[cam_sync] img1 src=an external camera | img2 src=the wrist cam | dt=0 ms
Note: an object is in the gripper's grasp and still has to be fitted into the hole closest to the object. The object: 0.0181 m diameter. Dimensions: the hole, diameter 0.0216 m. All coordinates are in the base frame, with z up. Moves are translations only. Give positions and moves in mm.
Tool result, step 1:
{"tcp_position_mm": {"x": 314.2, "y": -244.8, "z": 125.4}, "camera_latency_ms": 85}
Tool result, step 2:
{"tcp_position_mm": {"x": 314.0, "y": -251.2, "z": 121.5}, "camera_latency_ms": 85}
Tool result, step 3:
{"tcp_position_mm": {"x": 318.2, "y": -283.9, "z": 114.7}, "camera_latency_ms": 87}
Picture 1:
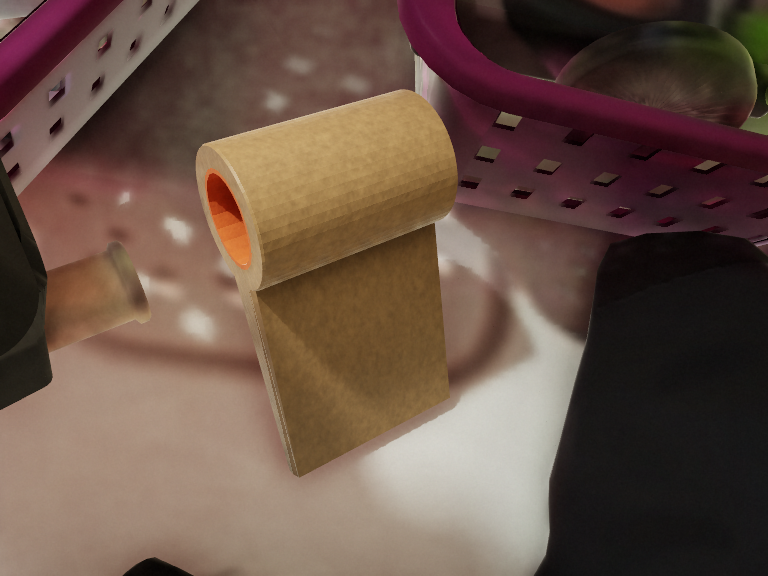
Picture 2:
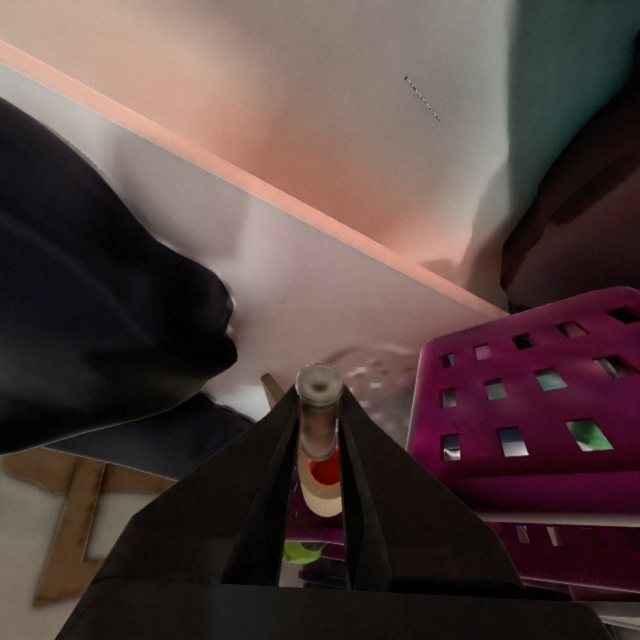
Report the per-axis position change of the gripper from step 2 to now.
{"x": 4.2, "y": -32.7, "z": -6.8}
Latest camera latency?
87 ms
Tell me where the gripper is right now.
{"x": 318.2, "y": -283.9, "z": 114.7}
